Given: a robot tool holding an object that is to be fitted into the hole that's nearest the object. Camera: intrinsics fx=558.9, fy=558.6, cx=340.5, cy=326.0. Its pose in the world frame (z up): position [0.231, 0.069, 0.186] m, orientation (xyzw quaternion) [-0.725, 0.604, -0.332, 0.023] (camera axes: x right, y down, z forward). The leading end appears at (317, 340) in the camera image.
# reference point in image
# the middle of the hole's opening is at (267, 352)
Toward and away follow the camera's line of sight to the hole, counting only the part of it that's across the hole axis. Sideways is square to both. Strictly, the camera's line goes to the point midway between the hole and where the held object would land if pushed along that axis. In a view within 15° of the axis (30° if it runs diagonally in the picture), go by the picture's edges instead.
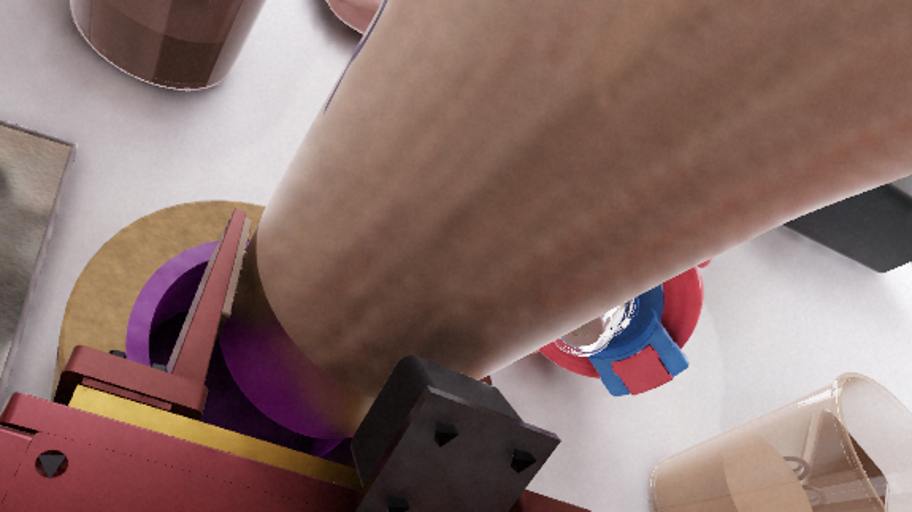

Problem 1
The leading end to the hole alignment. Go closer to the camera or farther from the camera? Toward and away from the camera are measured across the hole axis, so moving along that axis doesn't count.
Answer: Closer
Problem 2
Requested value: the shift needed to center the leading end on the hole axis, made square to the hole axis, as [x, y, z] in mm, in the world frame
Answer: [-8.7, 16.2, 0.0]
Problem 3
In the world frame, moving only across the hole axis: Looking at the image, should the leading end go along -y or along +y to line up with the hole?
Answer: +y
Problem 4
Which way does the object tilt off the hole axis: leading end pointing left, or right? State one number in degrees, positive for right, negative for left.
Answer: 0
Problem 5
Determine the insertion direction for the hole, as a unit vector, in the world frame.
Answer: [0.00, 0.00, -1.00]
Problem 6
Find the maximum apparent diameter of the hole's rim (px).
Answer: 231
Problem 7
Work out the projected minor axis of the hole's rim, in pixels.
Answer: 198
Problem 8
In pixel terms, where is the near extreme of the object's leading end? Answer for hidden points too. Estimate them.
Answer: (254, 408)
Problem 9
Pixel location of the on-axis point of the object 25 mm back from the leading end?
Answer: (352, 306)
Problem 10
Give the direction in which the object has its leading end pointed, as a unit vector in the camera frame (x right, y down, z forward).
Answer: [-0.46, 0.43, 0.78]
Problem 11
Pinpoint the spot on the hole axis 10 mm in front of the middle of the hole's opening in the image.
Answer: (279, 339)
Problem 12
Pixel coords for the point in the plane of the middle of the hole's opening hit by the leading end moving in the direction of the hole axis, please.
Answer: (315, 342)
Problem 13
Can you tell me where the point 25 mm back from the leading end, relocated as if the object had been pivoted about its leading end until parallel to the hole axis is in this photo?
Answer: (351, 306)
